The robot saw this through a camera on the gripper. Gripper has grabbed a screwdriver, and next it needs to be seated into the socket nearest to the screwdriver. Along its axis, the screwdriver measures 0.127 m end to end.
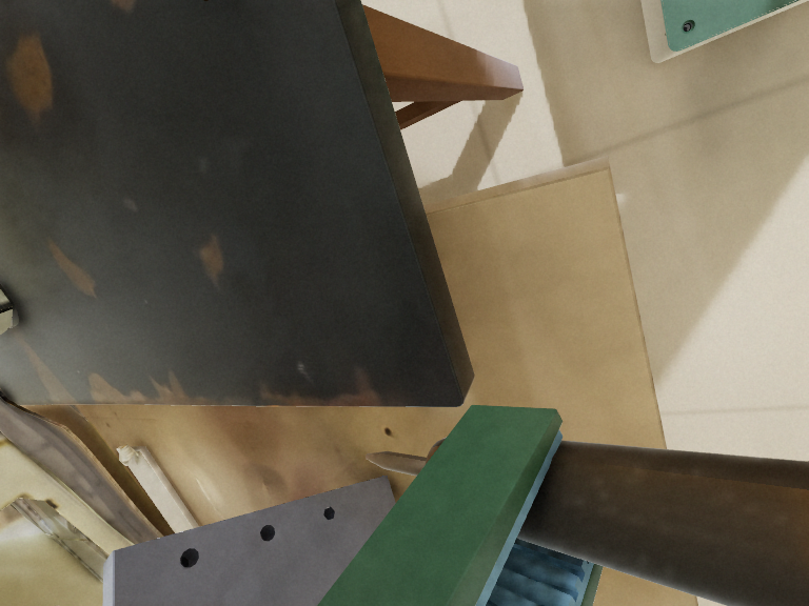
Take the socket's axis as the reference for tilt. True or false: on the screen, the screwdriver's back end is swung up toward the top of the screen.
False
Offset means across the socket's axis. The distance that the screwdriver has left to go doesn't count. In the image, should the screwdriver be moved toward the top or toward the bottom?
Bottom
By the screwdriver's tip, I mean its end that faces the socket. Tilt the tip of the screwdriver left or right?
Right
